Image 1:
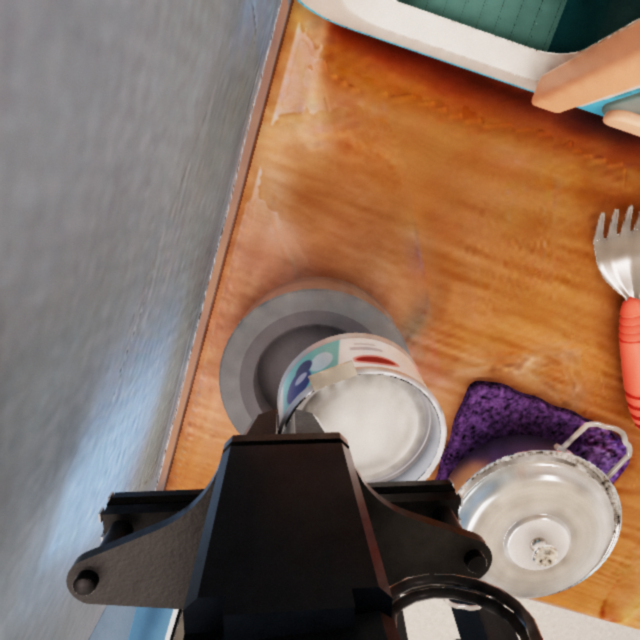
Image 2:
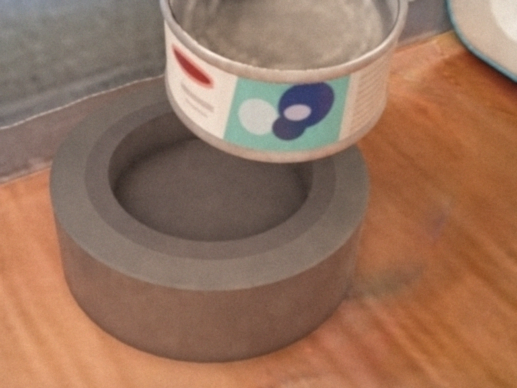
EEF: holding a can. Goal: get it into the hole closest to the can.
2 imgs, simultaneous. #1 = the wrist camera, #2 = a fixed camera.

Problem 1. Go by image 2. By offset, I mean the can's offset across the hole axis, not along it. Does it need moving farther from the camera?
Yes.
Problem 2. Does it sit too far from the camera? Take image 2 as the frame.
No.
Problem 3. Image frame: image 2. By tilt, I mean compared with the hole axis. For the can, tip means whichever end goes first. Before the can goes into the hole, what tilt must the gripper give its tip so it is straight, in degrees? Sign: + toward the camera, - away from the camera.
+9°
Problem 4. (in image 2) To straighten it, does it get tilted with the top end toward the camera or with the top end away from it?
Top away
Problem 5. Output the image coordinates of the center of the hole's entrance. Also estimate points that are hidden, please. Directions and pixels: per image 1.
(316, 384)
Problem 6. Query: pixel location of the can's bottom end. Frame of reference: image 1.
(350, 398)
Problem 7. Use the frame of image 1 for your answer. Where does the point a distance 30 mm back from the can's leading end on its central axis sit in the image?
(361, 440)
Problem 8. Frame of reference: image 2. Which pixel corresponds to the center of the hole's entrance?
(211, 168)
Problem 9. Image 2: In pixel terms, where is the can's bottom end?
(276, 80)
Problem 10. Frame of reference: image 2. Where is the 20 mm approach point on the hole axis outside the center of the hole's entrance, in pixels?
(212, 119)
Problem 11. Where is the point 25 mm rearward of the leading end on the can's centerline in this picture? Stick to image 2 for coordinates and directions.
(282, 12)
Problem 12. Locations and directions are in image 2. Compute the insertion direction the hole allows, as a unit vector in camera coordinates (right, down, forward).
[-0.05, 0.74, 0.67]
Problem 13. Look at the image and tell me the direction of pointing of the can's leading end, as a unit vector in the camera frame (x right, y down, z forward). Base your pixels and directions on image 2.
[-0.04, 0.62, 0.78]
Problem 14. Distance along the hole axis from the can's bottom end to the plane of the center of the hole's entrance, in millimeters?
37.6 mm
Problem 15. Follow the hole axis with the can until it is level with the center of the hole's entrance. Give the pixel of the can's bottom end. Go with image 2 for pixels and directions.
(269, 175)
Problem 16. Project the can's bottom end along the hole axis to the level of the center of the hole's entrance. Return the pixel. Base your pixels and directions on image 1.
(347, 367)
